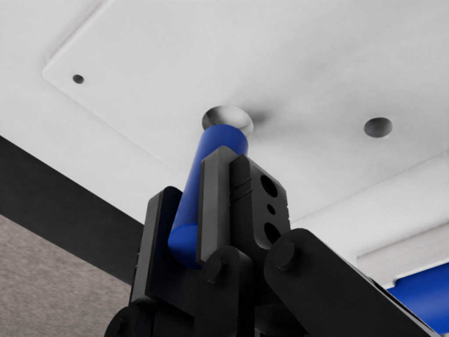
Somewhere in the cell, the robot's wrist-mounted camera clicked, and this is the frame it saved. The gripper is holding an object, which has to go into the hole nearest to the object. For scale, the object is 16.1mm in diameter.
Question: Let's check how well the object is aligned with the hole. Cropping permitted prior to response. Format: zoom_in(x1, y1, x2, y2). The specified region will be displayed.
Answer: zoom_in(160, 70, 280, 190)
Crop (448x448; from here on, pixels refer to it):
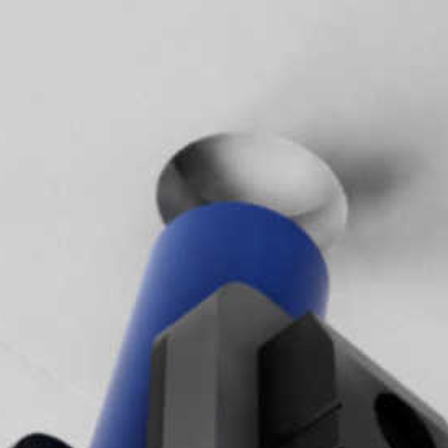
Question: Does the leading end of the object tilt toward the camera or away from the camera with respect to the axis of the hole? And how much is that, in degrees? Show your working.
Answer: If it were straight, the object would be seen about 46° from end-on
It's seen about 33° from end-on
Its back end leans 46 - 33 = 13° toward the camera, so its leading end points away from the camera
Final answer: away, 13°
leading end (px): [238, 279]
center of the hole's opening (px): [251, 205]
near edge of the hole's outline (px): [263, 134]
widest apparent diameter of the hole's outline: 190 px
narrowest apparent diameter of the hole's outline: 137 px
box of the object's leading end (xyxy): [147, 198, 329, 356]
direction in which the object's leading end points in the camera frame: [0.13, -0.56, 0.82]
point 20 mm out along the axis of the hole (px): [223, 369]
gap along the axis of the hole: 9.8 mm
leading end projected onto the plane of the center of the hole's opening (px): [251, 202]
